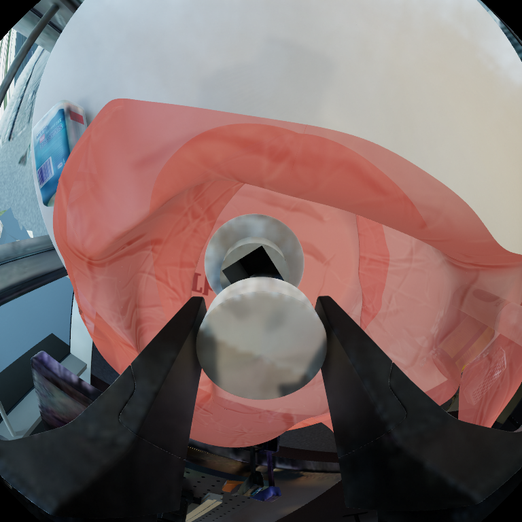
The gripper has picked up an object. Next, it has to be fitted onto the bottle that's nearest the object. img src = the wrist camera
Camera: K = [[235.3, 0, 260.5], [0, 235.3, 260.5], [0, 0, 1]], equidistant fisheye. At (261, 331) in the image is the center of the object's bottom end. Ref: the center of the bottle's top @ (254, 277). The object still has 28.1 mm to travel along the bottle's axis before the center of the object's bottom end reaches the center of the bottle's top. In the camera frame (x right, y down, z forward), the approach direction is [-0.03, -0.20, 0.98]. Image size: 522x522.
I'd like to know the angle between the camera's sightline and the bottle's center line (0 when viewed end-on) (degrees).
15.6 deg
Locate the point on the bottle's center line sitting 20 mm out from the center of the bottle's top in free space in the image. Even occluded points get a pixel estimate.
(254, 292)
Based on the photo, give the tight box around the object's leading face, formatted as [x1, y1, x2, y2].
[205, 276, 316, 374]
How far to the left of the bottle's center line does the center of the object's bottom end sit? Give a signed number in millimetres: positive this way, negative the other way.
-2.0
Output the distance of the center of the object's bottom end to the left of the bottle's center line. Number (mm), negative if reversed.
-2.0
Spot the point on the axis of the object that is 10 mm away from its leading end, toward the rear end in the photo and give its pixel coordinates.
(261, 346)
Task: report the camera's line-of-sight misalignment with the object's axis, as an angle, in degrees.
28.7 deg
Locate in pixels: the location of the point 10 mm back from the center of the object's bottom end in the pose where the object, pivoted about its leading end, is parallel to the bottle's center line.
(262, 346)
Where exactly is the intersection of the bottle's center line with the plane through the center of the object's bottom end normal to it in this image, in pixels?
(254, 300)
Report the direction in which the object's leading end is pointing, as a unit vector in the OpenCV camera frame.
[-0.02, -0.20, 0.98]
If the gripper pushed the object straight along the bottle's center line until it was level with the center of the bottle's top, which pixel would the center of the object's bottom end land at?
(259, 302)
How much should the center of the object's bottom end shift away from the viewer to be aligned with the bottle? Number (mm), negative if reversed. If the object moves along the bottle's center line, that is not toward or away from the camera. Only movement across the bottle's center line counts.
-11.6
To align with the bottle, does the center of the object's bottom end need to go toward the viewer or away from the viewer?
toward
